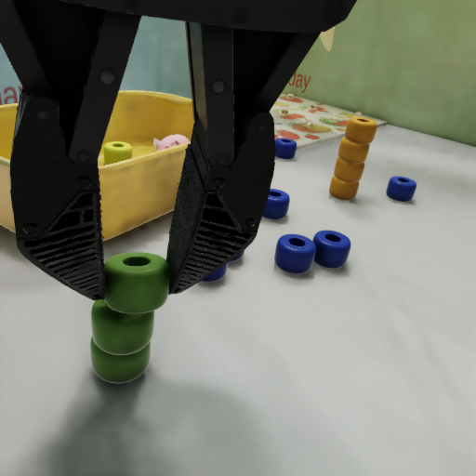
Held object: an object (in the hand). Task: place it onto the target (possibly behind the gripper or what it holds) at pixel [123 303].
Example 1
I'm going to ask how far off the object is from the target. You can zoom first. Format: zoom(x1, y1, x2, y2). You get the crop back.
zoom(60, 230, 200, 370)
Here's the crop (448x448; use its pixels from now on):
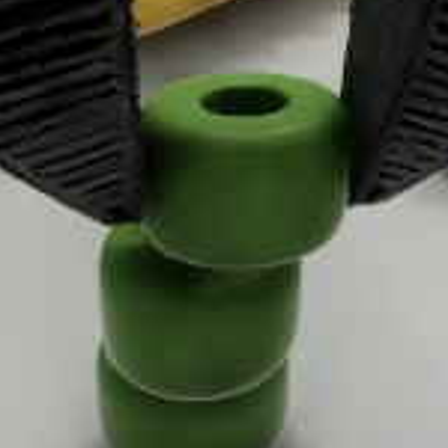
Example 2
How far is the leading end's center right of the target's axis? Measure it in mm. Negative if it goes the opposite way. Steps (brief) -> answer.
Leading end at (244, 229), target at (201, 237)
Gap along the axis ≈ 3.6 mm
Pushed straight on, it lands at (244, 249)
Its miss has a component of 42.5 px right
Scale that way ≈ 7.38 px/mm
Offset = 42.5 / 7.38 = 5.8 mm
Answer: 5.8
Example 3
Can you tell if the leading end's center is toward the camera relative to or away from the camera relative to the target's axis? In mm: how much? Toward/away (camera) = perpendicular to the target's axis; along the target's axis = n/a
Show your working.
Leading end at (244, 229), target at (201, 237)
Gap along the axis ≈ 3.6 mm
Pushed straight on, it lands at (244, 249)
Its miss has a component of 14.1 px toward the camera
Scale that way ≈ 4.44 px/mm
Offset = 14.1 / 4.44 = 3.2 mm
Answer: 3.2 mm toward
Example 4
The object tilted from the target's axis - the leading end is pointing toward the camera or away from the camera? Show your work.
If it were straight, the object would be seen about 52° from end-on
It's seen about 64° from end-on
Its tail end leans 64 - 52 = 12° away from the camera, so its leading end points toward the camera
Answer: Toward
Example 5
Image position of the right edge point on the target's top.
(297, 233)
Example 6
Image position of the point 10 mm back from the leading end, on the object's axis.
(244, 162)
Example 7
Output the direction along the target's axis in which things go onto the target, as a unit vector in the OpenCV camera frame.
[-0.12, 0.87, 0.48]
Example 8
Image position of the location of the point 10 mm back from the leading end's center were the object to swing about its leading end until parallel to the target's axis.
(244, 170)
